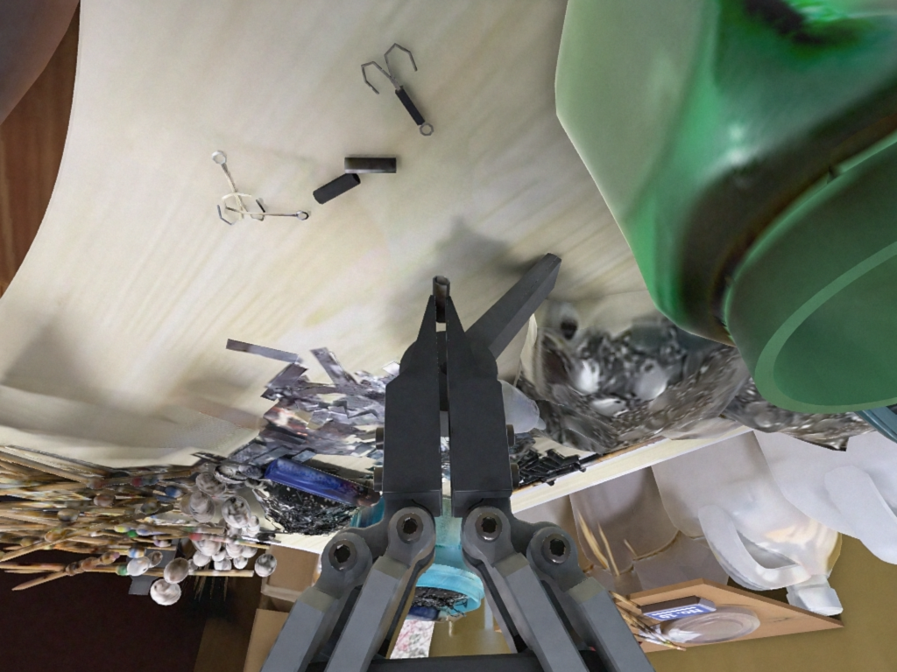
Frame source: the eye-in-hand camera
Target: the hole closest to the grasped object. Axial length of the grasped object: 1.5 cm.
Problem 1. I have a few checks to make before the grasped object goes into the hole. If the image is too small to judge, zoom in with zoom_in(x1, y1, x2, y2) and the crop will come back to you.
zoom_in(370, 220, 540, 390)
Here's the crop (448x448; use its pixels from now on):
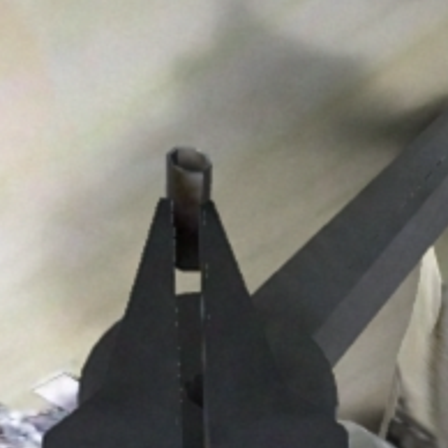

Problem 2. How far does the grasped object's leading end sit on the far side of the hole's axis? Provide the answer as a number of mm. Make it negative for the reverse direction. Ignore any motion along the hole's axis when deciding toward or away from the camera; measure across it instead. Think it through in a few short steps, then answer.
Leading end at [186, 258], hole at [208, 391]
Gap along the axis ≈ 18.7 mm
Pushed straight in, it lands at [184, 353]
Its miss has a component of 36.5 px away from the camera
Scale that way ≈ 6.55 px/mm
Offset = 36.5 / 6.55 = 5.6 mm
Answer: +5.6

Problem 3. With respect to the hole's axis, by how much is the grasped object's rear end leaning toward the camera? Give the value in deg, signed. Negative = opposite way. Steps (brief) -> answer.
Leading end at [186, 258]
10 mm back along its center line: [188, 193]
If it were straight, that would be at [188, 199]
The difference has a component of 6.5 px away from the camera
At about 6.74 px/mm, that's 6.5 / 6.74 = 1.0 mm
Its rear end leans asin(1.0 / 10) = 6° that way, so its leading end points toward the camera
Answer: -6
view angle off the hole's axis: 34°
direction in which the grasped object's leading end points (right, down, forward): [-0.03, 0.69, 0.72]
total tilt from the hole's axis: 6°
